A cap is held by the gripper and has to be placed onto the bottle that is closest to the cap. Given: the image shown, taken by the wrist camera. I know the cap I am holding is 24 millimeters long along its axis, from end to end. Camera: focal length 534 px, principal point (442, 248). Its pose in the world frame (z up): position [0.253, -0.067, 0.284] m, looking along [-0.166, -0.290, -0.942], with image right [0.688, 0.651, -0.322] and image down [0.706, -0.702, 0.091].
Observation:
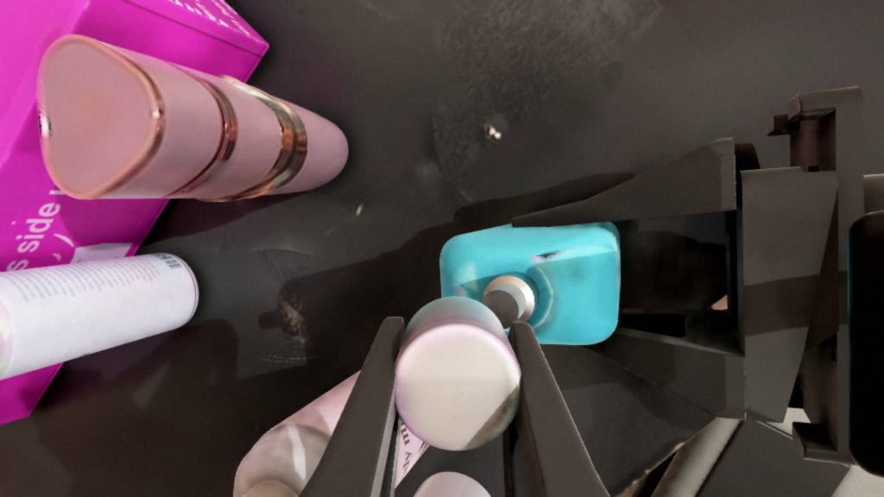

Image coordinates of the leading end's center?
(454, 347)

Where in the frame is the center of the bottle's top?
(498, 309)

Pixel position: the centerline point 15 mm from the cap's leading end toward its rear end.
(456, 370)

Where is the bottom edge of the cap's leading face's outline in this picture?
(454, 398)

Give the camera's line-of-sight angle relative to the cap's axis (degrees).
15.6 deg

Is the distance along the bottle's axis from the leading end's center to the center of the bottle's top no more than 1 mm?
No

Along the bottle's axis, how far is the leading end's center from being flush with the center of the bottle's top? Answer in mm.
26 mm

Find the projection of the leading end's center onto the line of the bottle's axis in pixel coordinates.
(470, 335)

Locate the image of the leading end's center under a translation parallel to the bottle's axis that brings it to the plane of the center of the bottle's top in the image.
(485, 320)

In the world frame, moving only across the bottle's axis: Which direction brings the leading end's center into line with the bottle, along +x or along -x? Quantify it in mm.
0 mm

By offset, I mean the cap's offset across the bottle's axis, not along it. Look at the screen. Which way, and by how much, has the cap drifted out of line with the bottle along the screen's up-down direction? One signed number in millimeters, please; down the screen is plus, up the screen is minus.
+3 mm

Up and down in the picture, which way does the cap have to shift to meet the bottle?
Up

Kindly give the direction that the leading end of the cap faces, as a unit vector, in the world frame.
[-0.22, -0.22, -0.95]

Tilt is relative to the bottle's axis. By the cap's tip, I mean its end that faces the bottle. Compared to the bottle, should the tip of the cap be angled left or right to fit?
Right.

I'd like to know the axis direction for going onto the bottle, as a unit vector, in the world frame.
[0.00, 0.00, -1.00]

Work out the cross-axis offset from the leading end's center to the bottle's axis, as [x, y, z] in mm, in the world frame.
[0.5, 4.2, 0.0]
